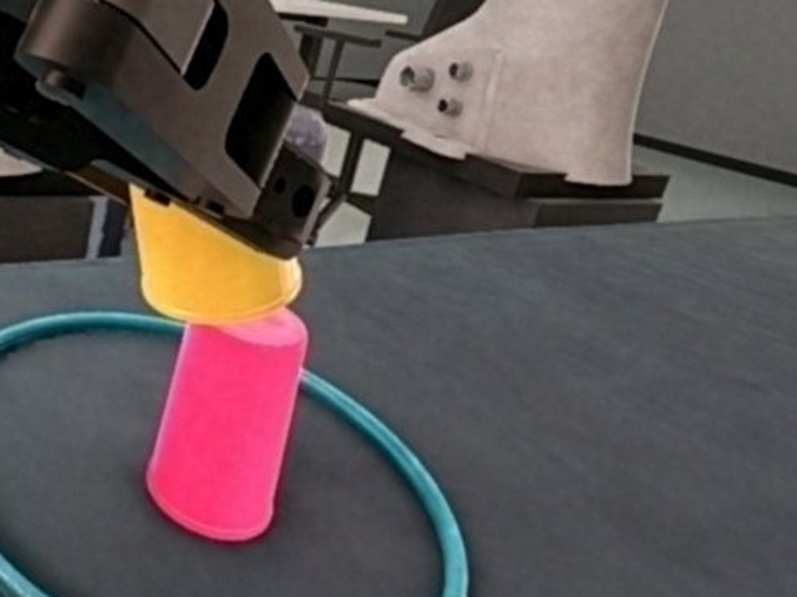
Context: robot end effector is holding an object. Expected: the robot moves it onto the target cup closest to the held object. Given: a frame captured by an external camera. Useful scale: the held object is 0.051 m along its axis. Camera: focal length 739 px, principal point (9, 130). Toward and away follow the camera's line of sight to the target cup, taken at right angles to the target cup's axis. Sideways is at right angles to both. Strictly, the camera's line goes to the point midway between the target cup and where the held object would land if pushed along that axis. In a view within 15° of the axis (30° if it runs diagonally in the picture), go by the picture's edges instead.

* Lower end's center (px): (219, 281)
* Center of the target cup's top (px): (250, 313)
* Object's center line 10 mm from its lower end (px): (214, 244)
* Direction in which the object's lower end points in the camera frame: [0.20, 0.94, 0.28]
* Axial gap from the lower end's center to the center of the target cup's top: 9.7 mm
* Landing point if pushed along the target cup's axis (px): (211, 316)
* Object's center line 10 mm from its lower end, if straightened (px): (228, 243)
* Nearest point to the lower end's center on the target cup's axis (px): (258, 278)

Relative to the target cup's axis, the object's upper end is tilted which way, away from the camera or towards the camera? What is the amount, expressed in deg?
Towards, 8.7°

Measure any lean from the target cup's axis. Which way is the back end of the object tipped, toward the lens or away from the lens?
Toward the lens

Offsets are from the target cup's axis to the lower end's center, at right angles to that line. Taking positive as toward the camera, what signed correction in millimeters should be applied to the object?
-8.0 mm

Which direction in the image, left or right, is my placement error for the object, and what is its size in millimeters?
Left, 8.7 mm
